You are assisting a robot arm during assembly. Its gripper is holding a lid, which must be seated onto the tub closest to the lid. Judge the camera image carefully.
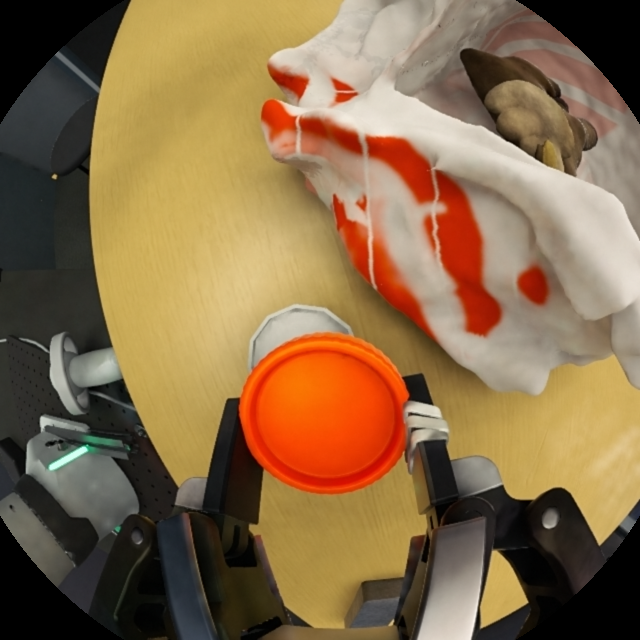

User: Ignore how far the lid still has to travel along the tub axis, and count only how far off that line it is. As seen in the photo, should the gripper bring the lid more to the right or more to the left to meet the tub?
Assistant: It should bring it more to the left.
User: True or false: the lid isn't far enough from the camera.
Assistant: False
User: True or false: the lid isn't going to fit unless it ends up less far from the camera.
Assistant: True
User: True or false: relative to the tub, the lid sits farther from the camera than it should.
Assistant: True
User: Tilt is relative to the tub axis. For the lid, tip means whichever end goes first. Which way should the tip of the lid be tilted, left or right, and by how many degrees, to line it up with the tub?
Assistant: Left, 7 degrees
